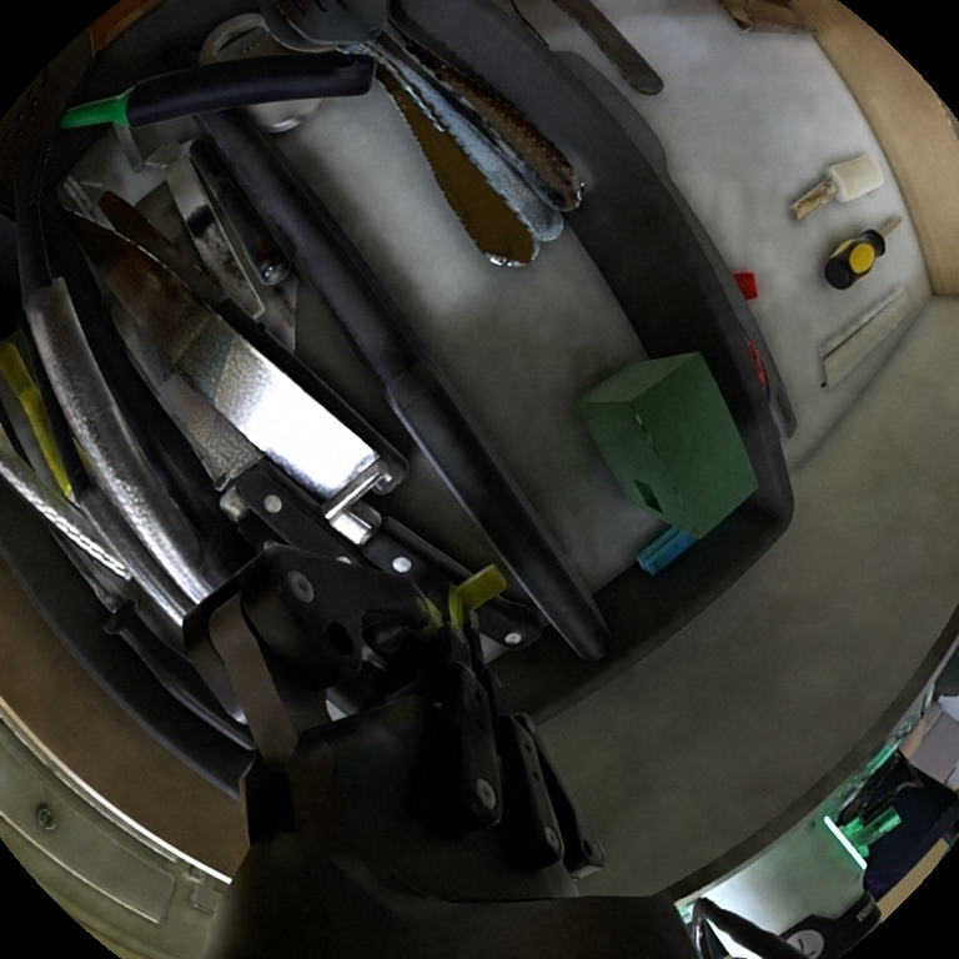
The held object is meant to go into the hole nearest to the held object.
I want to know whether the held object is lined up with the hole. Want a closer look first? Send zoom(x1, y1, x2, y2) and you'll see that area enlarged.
zoom(480, 390, 790, 700)
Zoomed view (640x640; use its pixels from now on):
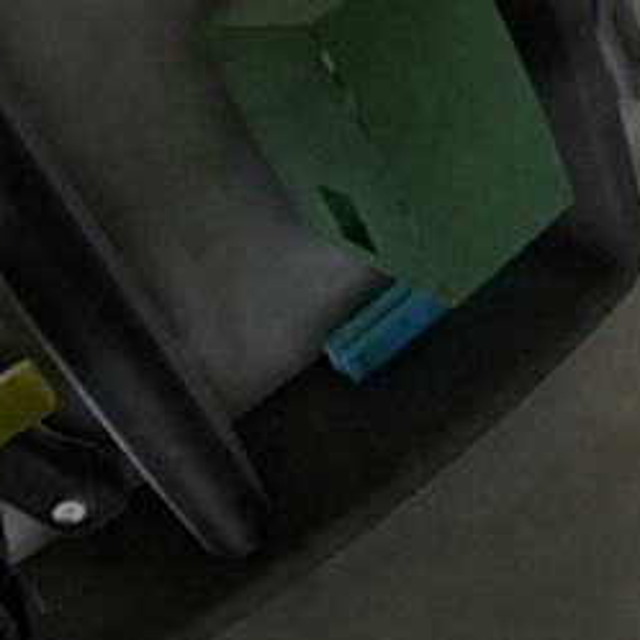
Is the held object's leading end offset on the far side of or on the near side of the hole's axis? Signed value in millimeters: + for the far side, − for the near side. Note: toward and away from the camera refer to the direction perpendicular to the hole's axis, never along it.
-4.8
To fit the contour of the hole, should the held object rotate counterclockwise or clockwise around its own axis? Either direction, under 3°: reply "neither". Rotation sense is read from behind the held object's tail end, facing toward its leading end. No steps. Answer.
clockwise
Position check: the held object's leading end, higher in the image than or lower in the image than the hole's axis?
higher
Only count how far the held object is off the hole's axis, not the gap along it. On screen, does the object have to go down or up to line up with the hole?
Down
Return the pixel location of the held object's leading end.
(43, 381)
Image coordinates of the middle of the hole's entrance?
(347, 219)
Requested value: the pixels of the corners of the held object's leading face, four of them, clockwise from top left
(29, 355), (57, 395), (58, 407), (28, 365)
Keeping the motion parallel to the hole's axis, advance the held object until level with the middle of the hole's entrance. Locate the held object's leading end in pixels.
(327, 179)
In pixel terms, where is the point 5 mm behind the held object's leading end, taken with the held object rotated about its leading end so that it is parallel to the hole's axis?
(21, 395)
